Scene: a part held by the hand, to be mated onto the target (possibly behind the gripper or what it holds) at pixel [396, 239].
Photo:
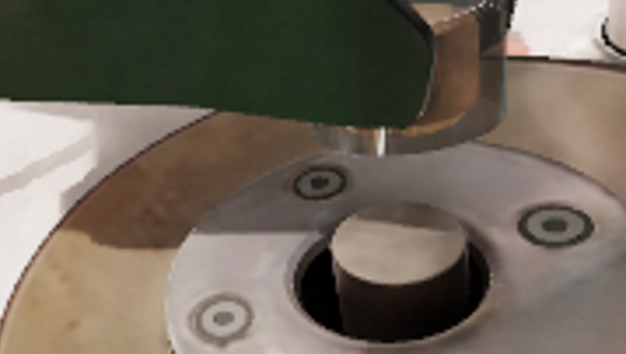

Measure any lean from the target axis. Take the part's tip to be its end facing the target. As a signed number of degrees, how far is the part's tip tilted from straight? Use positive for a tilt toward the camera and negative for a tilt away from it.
+14.3°

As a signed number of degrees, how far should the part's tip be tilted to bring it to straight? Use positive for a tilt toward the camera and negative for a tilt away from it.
-14.3°

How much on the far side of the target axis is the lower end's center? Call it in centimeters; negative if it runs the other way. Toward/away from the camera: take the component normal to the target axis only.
0.64

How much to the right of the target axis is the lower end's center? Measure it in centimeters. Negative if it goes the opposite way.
0.26

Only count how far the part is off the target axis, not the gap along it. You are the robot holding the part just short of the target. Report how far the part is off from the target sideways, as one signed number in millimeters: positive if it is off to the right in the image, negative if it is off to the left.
+2.6 mm
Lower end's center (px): (404, 123)
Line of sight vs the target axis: 46.8°
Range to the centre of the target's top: 14.1 cm
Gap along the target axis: 1.66 cm
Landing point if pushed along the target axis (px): (412, 209)
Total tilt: 14.4°
